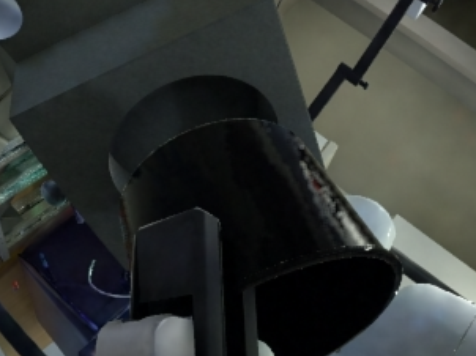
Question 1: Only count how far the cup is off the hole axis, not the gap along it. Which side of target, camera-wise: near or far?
Near.
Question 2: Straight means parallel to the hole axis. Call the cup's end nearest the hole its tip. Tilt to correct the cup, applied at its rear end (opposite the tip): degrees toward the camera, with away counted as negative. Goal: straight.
5.5°
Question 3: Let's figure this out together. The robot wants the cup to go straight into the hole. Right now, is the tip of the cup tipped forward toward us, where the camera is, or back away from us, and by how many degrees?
Forward toward us, 5.5 degrees.
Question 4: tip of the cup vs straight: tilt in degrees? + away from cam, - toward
-5.5°
